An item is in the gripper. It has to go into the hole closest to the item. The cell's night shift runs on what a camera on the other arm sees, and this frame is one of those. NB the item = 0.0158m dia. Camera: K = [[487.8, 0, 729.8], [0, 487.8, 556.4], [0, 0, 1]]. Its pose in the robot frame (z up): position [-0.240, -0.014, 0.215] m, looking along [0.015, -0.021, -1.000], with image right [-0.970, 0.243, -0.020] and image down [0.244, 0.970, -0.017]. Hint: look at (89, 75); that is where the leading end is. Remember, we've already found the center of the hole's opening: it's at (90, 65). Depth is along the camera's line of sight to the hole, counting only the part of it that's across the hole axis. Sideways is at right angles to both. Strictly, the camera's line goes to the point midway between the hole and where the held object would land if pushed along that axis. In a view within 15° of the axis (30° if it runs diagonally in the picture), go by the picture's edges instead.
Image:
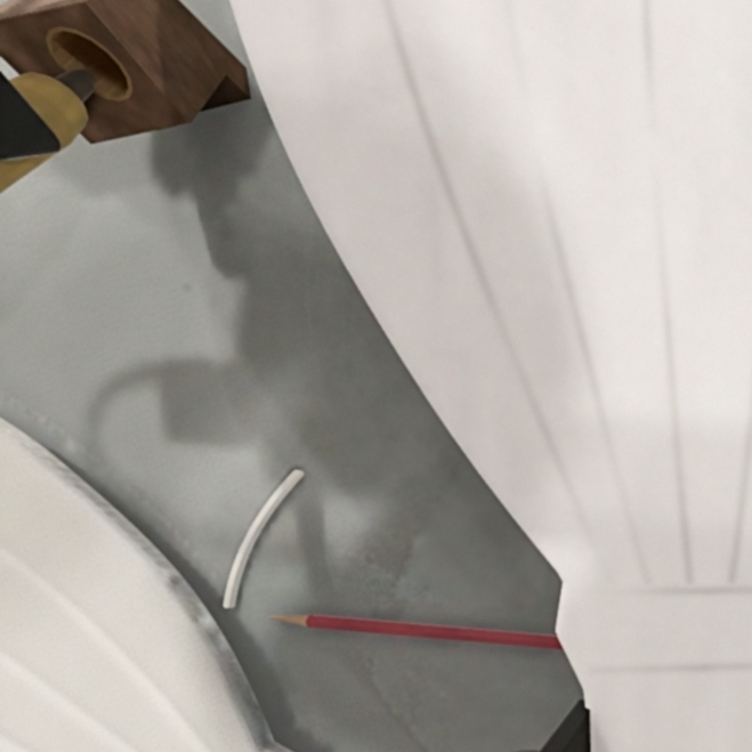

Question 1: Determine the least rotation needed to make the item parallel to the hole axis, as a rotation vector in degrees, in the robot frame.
[0, -4, 7]
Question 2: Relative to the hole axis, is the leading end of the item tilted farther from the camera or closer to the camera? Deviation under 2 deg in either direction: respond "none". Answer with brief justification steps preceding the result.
If it were straight, the item would be seen about 34° from end-on
It's seen about 42° from end-on
Its back end leans 42 - 34 = 8° farther from the camera, so its leading end points closer to the camera
Answer: closer
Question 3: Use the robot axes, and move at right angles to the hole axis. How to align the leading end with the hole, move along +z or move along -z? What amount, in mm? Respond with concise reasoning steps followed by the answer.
Move down in the image ≈ -1.1 mm, along [-0.24, 0.44, -0.86]
Move farther from the camera ≈ -2.8 mm, along [0.97, 0.11, -0.21]
z: -1.1 × -0.86 + -2.8 × -0.21 = 1.5 mm
Answer: 1.5 mm +z
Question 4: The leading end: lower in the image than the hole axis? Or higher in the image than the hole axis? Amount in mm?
1.1 mm lower
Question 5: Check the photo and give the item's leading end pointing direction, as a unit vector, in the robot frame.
[-0.14, -0.88, -0.46]
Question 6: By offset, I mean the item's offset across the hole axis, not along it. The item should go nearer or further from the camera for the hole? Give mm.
Nearer, 2.8 mm.
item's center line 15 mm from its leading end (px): (65, 93)
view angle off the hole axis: 34 deg
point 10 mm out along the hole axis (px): (78, 76)
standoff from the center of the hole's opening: 1.2 mm
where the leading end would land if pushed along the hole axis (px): (90, 74)
